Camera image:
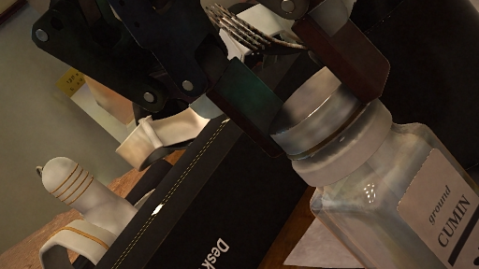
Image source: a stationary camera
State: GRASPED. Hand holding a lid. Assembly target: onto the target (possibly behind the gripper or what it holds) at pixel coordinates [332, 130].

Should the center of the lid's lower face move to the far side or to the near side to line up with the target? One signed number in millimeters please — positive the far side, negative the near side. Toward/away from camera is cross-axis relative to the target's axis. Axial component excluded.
-3.1
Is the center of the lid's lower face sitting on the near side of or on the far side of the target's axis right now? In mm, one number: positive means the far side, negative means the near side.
3.1
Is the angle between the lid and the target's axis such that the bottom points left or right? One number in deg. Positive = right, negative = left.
1
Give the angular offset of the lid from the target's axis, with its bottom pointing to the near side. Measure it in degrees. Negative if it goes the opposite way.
4
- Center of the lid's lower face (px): (332, 118)
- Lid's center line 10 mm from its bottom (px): (314, 99)
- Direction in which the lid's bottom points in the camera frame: [0.69, 0.70, 0.21]
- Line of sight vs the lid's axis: 73 deg
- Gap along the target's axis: 2.4 mm
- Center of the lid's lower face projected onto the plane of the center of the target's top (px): (336, 123)
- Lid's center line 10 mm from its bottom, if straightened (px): (315, 99)
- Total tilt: 4 deg
